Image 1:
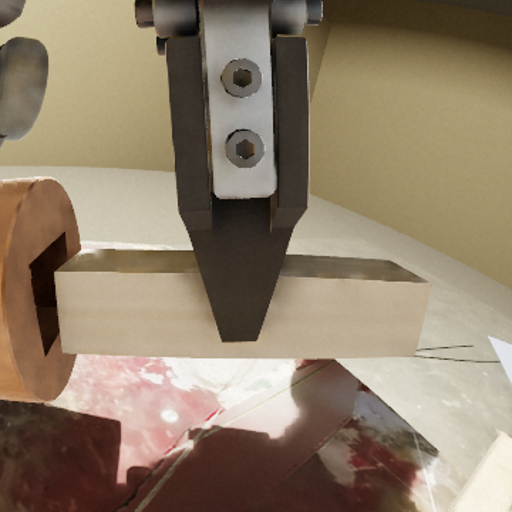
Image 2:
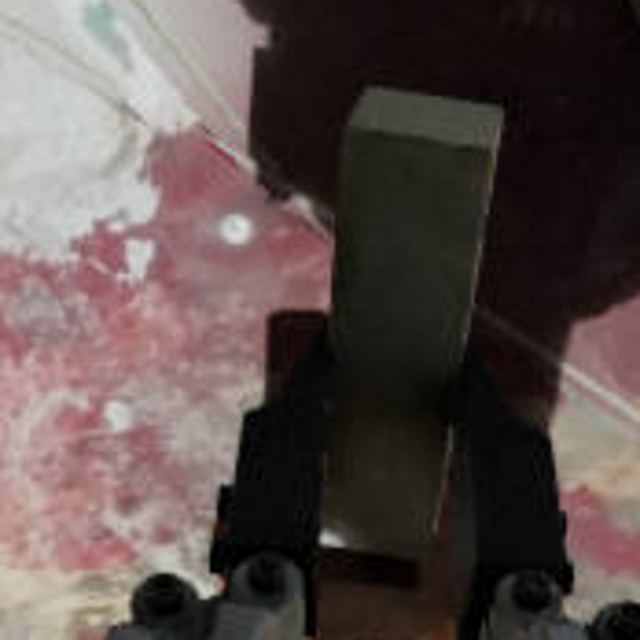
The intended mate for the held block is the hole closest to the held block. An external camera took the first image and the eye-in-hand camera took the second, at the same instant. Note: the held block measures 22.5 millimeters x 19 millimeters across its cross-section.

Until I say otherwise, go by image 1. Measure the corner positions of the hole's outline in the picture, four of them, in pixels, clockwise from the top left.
[28, 265], [65, 230], [73, 307], [45, 357]
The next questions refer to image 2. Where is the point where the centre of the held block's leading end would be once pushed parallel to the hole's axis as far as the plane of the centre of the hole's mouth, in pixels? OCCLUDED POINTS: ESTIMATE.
[378, 544]
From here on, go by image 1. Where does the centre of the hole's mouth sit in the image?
[54, 289]
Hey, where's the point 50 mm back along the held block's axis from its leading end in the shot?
[280, 302]
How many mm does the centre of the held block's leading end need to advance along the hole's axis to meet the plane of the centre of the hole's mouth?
6.4 mm
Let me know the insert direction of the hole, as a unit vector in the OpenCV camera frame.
[-1.00, -0.01, -0.03]
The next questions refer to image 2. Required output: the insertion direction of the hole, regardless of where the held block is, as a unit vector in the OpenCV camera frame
[-0.12, 0.75, 0.65]
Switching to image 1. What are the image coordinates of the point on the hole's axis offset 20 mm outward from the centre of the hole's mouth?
[130, 290]
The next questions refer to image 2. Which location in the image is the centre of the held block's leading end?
[380, 520]
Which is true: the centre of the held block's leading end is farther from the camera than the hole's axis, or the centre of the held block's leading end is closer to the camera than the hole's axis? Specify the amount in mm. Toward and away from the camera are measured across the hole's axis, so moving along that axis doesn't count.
closer, 0.6 mm
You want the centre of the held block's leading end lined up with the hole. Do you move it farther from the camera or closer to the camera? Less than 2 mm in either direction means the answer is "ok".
ok
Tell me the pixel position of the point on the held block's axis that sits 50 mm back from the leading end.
[404, 302]
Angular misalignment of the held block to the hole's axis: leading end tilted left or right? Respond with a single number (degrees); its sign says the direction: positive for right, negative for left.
-1
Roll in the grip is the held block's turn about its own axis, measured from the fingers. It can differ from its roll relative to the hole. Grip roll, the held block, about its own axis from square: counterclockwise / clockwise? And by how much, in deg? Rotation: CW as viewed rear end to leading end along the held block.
clockwise, 9 degrees
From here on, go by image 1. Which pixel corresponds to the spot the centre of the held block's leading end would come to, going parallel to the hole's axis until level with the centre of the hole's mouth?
[47, 296]
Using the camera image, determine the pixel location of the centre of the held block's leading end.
[72, 297]
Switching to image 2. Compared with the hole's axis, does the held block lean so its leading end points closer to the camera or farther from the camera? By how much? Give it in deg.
closer, 1 degree
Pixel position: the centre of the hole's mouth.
[353, 540]
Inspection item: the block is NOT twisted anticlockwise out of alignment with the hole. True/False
True
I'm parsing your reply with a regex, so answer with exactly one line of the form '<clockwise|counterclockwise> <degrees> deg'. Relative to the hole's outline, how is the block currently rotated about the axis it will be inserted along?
clockwise 6 deg
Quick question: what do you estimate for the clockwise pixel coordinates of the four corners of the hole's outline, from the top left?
[294, 495], [421, 507], [417, 588], [279, 575]
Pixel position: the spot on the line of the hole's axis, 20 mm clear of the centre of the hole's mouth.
[358, 464]
